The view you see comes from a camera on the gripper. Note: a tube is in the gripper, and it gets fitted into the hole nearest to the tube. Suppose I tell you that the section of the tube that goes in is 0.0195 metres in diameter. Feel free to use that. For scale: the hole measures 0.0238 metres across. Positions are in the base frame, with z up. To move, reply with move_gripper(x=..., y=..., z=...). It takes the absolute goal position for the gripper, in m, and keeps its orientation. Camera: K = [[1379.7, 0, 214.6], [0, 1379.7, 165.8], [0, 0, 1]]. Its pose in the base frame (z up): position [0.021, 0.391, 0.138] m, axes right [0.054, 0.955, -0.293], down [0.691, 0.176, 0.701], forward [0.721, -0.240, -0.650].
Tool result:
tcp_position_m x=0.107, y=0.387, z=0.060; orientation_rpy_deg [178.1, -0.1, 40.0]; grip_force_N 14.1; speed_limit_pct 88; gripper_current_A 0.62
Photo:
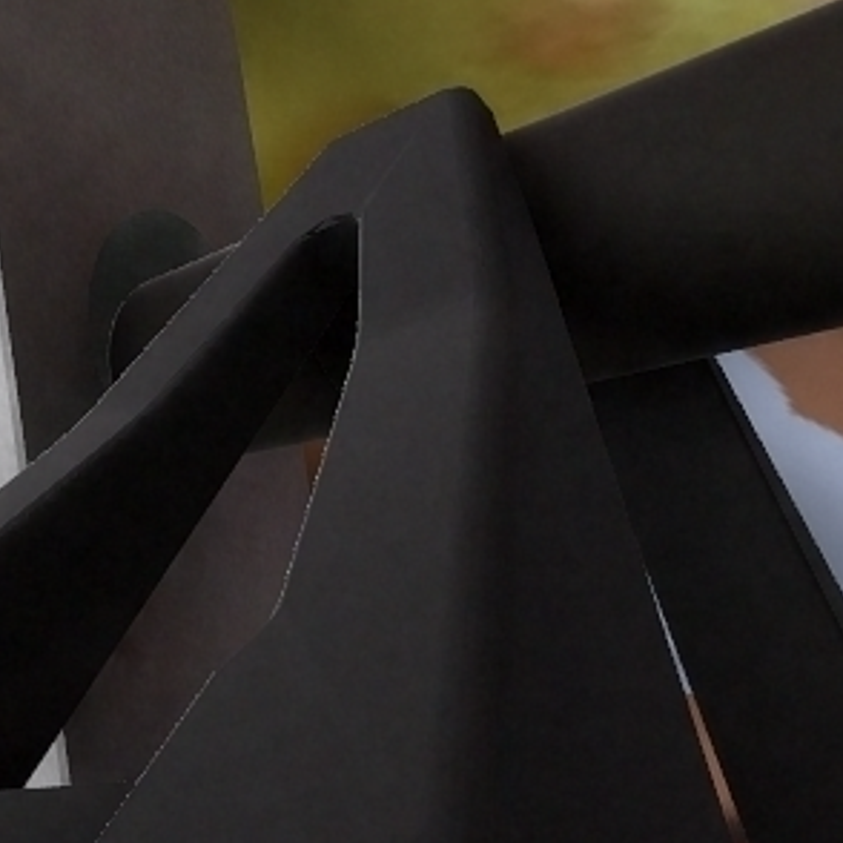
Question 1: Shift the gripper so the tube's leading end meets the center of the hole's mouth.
move_gripper(x=0.108, y=0.385, z=0.055)
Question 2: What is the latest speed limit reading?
88%
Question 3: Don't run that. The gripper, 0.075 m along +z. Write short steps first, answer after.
Now at x=0.107, y=0.387, z=0.060
Move by x=0.000, y=0.000, z=0.075
x: 0.107 + 0.000 = 0.107
y: 0.387 + 0.000 = 0.387
z: 0.060 + 0.075 = 0.135
Answer: move_gripper(x=0.107, y=0.387, z=0.135)
